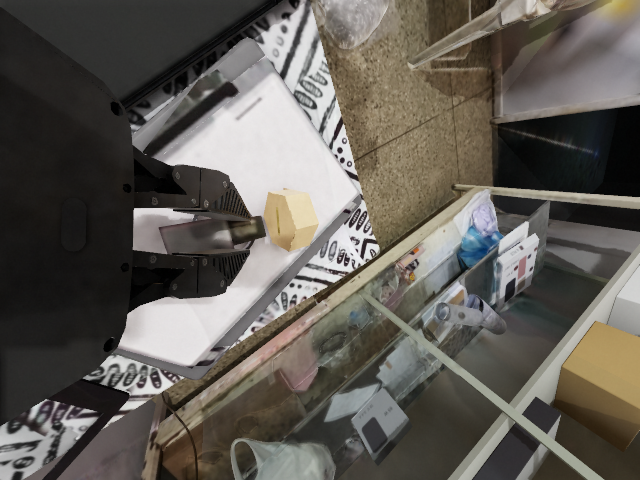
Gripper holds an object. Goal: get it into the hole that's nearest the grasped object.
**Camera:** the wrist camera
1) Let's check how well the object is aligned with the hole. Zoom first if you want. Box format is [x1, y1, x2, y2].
[190, 170, 320, 300]
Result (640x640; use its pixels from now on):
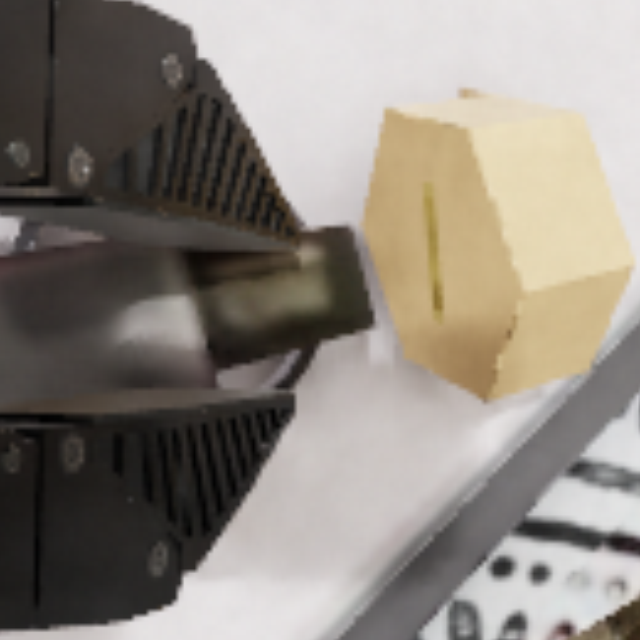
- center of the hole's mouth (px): (433, 255)
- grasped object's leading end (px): (364, 275)
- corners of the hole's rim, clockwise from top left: (424, 196), (434, 199), (442, 312), (433, 308)
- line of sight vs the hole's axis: 62°
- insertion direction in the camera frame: [0.76, -0.24, 0.61]
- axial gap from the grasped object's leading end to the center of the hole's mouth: 0.83 cm
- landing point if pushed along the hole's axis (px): (399, 267)

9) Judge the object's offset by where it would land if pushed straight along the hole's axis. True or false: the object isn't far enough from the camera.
False

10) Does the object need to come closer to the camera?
Yes.

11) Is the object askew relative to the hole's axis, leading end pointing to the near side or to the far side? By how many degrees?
0°

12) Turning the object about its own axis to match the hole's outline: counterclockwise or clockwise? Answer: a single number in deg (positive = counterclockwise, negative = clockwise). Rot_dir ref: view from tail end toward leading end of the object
-11
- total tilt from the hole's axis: 1°
